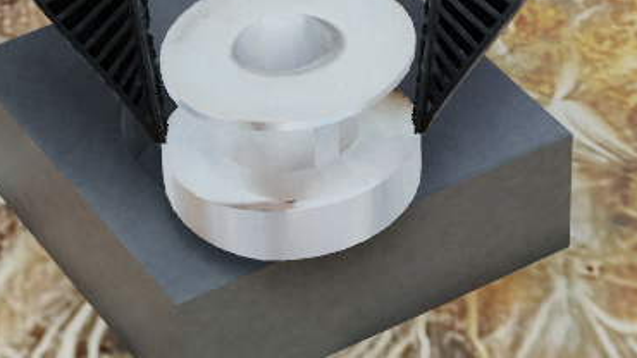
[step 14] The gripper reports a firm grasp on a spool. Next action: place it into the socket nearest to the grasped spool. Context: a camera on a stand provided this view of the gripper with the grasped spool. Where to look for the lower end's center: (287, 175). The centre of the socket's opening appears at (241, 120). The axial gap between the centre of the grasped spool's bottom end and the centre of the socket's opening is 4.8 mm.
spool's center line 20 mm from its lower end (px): (283, 92)
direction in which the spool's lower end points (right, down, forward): [0.05, 0.83, 0.55]
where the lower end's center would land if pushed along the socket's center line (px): (288, 194)
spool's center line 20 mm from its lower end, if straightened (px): (283, 96)

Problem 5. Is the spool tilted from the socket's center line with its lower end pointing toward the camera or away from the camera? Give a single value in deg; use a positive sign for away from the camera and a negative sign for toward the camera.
-4.0

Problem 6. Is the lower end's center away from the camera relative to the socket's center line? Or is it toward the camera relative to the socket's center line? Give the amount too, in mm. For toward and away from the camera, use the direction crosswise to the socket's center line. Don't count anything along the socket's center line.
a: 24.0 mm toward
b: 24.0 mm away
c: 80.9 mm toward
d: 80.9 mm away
a

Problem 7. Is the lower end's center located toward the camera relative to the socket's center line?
yes
